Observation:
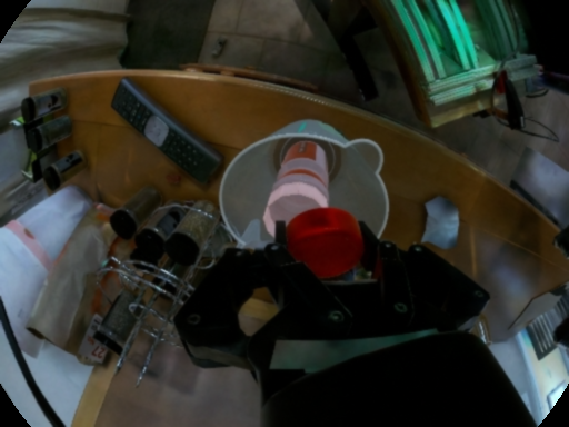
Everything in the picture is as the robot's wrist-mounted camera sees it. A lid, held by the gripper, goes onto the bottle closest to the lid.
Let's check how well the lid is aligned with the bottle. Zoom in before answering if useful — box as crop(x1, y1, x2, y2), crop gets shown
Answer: crop(240, 140, 430, 330)
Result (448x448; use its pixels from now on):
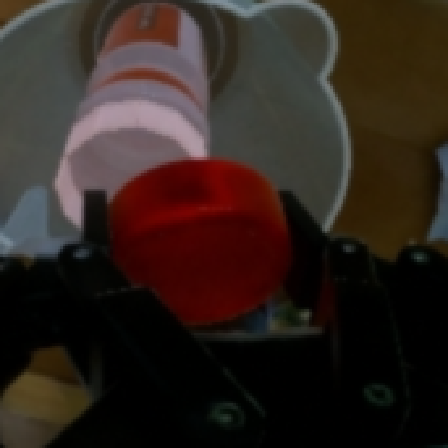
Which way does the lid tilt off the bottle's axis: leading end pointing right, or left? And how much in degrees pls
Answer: 6.4° left
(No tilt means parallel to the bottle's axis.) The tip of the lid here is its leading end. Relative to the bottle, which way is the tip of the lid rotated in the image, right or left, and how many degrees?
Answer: Left, 6.4 degrees
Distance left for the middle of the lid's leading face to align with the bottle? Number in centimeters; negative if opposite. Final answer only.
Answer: 1.93
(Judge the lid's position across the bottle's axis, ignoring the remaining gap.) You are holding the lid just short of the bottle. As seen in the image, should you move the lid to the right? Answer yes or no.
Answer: No
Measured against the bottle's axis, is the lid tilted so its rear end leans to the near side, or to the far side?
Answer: Far side
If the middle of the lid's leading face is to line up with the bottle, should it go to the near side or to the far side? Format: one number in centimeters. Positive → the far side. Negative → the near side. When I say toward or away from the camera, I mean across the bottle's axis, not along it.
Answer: -0.59
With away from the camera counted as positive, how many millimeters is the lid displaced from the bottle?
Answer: 5.9 mm
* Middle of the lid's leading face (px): x=193, y=225
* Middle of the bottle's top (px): x=132, y=192
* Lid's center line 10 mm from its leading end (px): x=196, y=250
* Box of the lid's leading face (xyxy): [103, 157, 281, 277]
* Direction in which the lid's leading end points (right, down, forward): [0.01, -0.68, 0.73]
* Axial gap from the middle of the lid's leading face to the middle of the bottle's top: 0.68 cm
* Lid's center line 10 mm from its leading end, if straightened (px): x=193, y=247
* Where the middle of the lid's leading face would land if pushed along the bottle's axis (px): x=193, y=211
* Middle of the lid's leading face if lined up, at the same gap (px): x=130, y=205
